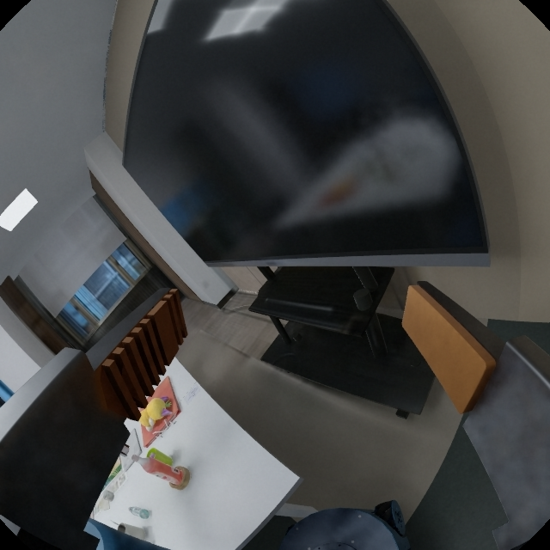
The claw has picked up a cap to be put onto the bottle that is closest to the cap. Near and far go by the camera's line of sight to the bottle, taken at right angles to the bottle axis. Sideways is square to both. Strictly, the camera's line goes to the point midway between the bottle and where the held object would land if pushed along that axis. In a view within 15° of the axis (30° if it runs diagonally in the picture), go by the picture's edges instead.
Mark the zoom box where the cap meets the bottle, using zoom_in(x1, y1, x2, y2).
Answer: zoom_in(90, 400, 190, 500)
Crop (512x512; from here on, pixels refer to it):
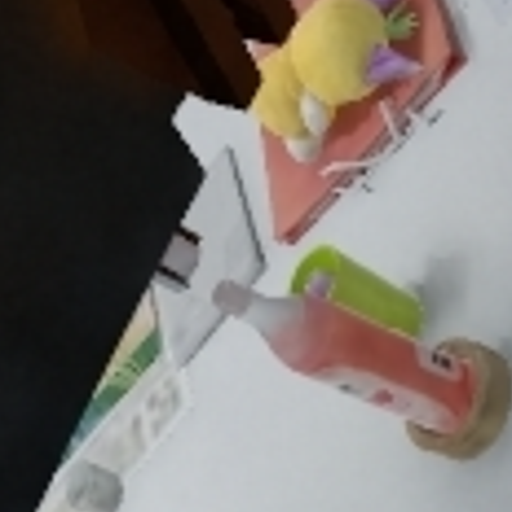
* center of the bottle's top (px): [220, 291]
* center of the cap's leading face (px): [187, 263]
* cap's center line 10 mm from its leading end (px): [175, 256]
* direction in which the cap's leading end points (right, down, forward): [0.54, 0.75, 0.39]
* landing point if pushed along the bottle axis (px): [225, 283]
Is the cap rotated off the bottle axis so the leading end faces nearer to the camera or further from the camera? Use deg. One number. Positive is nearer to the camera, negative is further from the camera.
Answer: -2
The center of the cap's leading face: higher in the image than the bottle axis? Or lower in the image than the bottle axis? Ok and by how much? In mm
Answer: Unclear from this view: probably between 13.0 mm higher and 1.0 mm lower. I'd look again from closer, or from another side.
